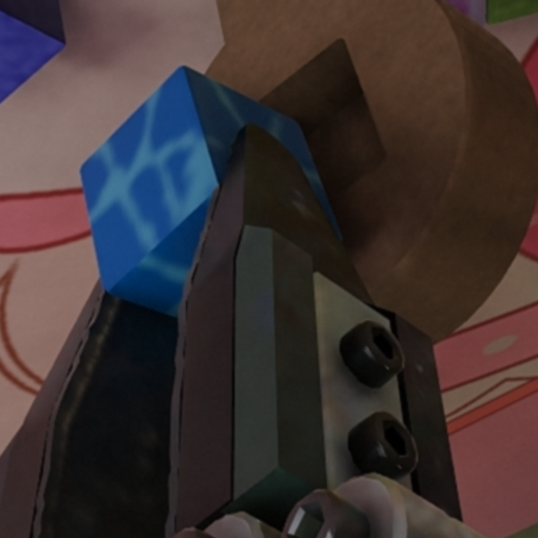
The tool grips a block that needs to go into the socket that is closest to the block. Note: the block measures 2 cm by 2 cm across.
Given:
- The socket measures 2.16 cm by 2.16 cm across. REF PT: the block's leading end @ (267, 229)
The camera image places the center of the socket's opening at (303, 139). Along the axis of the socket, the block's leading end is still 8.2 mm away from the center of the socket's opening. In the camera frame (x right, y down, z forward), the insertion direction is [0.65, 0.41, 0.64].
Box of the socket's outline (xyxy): [229, 35, 387, 248]
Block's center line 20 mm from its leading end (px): (142, 175)
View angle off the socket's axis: 47 degrees
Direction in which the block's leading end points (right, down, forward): [0.70, 0.40, 0.59]
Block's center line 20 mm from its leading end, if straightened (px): (150, 174)
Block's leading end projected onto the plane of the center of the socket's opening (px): (310, 249)
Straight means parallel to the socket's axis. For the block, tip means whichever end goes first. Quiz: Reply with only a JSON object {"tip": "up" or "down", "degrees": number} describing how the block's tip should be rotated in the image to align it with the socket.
{"tip": "down", "degrees": 2}
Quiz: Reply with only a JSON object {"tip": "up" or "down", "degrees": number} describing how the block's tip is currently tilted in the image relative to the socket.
{"tip": "up", "degrees": 2}
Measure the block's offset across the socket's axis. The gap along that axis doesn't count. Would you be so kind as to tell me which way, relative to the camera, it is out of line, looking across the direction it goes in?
Toward the camera
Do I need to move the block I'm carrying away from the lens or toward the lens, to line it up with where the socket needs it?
I need to move it away from the lens.
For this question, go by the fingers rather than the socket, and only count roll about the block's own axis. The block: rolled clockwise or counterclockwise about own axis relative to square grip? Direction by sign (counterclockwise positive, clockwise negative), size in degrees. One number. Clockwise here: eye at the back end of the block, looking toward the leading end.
2
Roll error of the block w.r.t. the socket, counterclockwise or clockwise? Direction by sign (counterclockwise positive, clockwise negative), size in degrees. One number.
4
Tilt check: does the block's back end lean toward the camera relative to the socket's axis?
No
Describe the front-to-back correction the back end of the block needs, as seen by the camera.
Leaning toward the camera
